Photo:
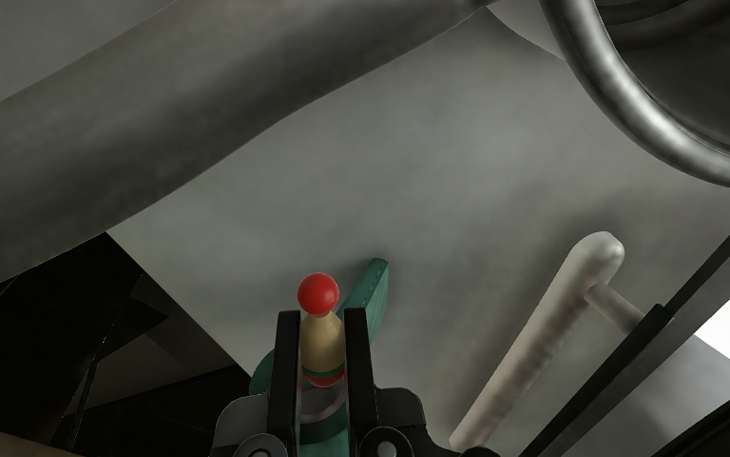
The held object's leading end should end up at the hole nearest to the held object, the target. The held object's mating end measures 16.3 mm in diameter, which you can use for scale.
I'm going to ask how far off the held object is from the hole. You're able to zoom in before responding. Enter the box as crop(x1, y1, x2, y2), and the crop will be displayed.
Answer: crop(240, 220, 430, 410)
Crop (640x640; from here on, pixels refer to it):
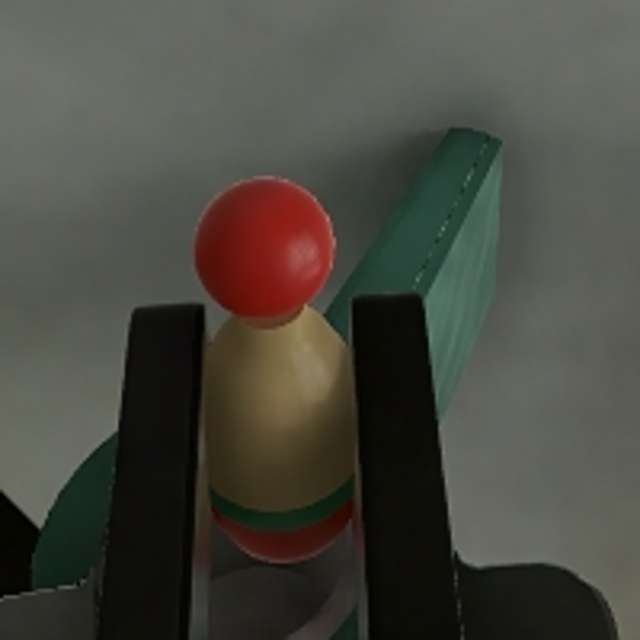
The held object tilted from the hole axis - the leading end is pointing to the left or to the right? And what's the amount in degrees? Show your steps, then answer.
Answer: Leading end at (288, 508)
30 mm back along its center line: (267, 292)
If it were straight, that would be at (267, 302)
The difference has a component of 1.9 px to the right
At about 11.96 px/mm, that's 1.9 / 11.96 = 0.2 mm
Its back end leans asin(0.2 / 30) = 0° that way
Answer: 0°
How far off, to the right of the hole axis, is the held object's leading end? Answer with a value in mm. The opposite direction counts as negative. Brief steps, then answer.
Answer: Leading end at (288, 508), hole at (236, 545)
Gap along the axis ≈ 4.8 mm
Pushed straight in, it lands at (291, 536)
Its miss has a component of 55.8 px to the right
Scale that way ≈ 10.13 px/mm
Offset = 55.8 / 10.13 = 5.5 mm
Answer: 5.5
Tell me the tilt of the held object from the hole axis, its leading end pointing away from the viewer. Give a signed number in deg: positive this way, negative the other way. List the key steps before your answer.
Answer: If it were straight, the held object would be seen about 33° from end-on
It's seen about 35° from end-on
Its back end leans 35 - 33 = 2° away from the viewer, so its leading end points toward the viewer
Answer: -2
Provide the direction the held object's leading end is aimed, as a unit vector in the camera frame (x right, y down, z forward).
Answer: [0.00, 0.83, 0.56]
